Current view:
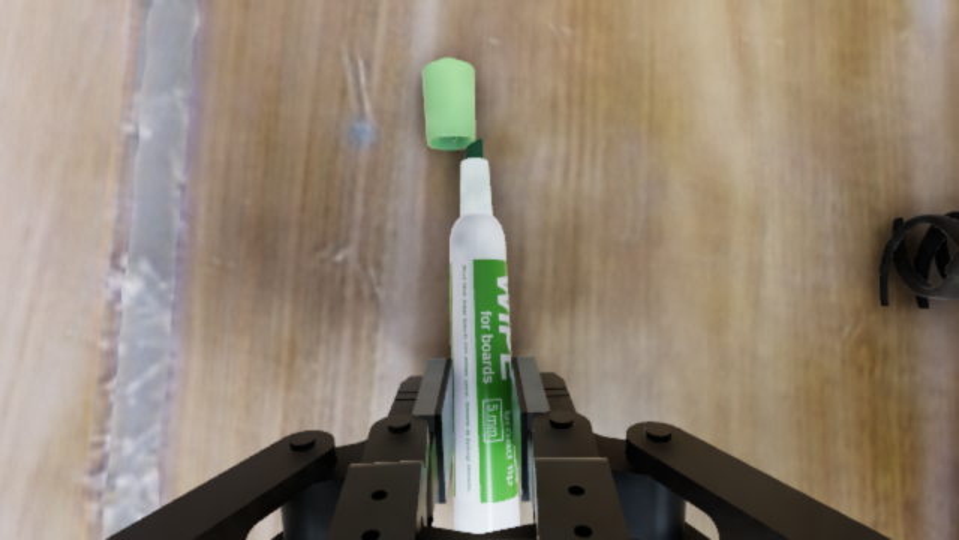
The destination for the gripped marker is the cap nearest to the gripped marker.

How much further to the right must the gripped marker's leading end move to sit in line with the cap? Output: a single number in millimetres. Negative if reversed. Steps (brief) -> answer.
Leading end at x=476, y=139, cap at x=451, y=143
Gap along the axis ≈ 4.4 mm
Pushed straight in, it lands at x=476, y=124
Its miss has a component of 25.6 px to the right
Scale that way ≈ 3.25 px/mm
Offset = 25.6 / 3.25 = 7.9 mm
Answer: -7.9
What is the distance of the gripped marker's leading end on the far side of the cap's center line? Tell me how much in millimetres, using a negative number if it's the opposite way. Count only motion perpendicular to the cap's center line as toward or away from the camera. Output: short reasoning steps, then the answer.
Leading end at x=476, y=139, cap at x=451, y=143
Gap along the axis ≈ 4.4 mm
Pushed straight in, it lands at x=476, y=124
Its miss has a component of 17.6 px nearer to the camera
Scale that way ≈ 1.12 px/mm
Offset = 17.6 / 1.12 = 15.7 mm
Answer: -15.7
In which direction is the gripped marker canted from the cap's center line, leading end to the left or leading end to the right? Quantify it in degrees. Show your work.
Leading end at x=476, y=139
50 mm back along its center line: x=482, y=310
If it were straight, that would be at x=485, y=310
The difference has a component of 2.6 px to the left
At about 3.53 px/mm, that's 2.6 / 3.53 = 0.7 mm
Its rear end leans asin(0.7 / 50) = 1° that way, so its leading end points to the right
Answer: 1° right
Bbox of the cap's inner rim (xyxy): [430, 135, 472, 149]
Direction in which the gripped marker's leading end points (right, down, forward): [-0.03, -0.99, 0.10]
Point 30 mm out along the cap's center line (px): x=455, y=235
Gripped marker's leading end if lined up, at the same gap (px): x=451, y=156
